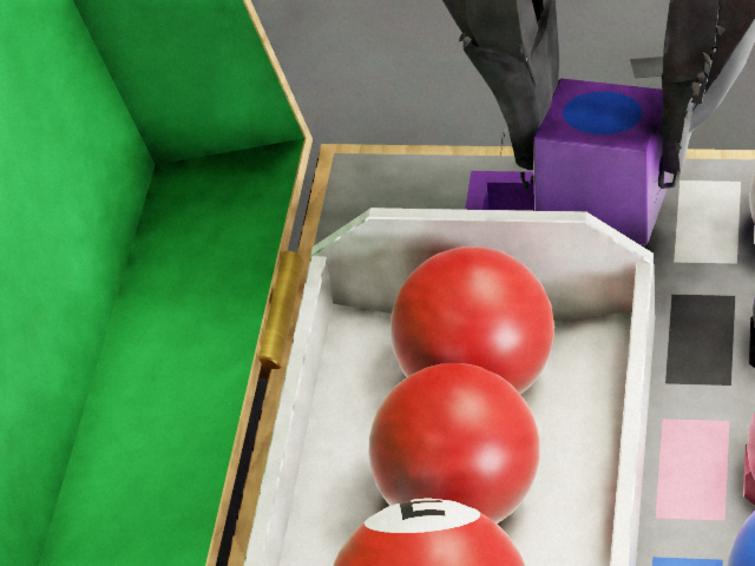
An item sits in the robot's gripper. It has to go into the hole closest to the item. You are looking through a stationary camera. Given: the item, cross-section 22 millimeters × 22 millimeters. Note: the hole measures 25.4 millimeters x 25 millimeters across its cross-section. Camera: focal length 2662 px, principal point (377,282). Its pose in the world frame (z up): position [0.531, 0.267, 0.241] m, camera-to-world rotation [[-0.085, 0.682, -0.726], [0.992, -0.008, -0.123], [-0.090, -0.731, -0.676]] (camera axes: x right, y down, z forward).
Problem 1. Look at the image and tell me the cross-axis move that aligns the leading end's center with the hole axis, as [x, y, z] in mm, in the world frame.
[-2.1, -11.8, 0.0]
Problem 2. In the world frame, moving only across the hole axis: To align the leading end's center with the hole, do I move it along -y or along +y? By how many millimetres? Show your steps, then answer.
Move right ≈ -11.6 mm, along [-0.07, 1.00, 0.00]
Move to the far side ≈ 2.8 mm, along [-1.00, -0.07, 0.00]
y: -11.6 × 1.0 + 2.8 × -0.07 = -11.8 mm
So: -y, 11.8 mm
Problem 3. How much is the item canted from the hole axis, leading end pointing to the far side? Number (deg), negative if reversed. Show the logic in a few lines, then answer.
Leading end at (602,208)
20 mm back along its center line: (602,121)
If it were straight, that would be at (599,128)
The difference has a component of 7.6 px to the far side
At about 3.37 px/mm, that's 7.6 / 3.37 = 2.3 mm
Its tail end leans asin(2.3 / 20) = 7° that way, so its leading end points to the near side
So: -7
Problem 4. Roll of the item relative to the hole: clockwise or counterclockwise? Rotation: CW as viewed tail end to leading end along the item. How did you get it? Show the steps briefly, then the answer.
Across its leading end, its midline runs from (547,201) to (658,215)
Matched to the hole, that would run from (546,205) to (659,210)
So it's rolled about 7° clockwise
So: clockwise
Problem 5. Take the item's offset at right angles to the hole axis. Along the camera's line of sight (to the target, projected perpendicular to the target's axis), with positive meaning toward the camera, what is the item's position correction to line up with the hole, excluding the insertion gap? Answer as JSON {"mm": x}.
{"mm": -2.8}
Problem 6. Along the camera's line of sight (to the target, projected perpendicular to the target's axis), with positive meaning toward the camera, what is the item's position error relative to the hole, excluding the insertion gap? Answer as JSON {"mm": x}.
{"mm": 2.8}
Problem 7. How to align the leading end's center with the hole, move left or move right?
left
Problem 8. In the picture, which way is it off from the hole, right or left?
right
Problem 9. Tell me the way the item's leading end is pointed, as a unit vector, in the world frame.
[0.11, -0.03, -0.99]
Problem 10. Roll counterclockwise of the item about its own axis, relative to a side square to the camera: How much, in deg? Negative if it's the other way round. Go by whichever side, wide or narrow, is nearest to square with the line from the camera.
-12
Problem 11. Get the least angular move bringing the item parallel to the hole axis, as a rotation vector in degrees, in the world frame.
[2, 7, 0]
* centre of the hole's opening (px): (543,224)
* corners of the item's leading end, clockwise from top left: (560,170), (669,183), (647,247), (534,233)
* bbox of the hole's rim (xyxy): [472, 181, 613, 270]
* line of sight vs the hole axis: 48°
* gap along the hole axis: 6.0 mm
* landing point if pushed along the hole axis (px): (603,231)
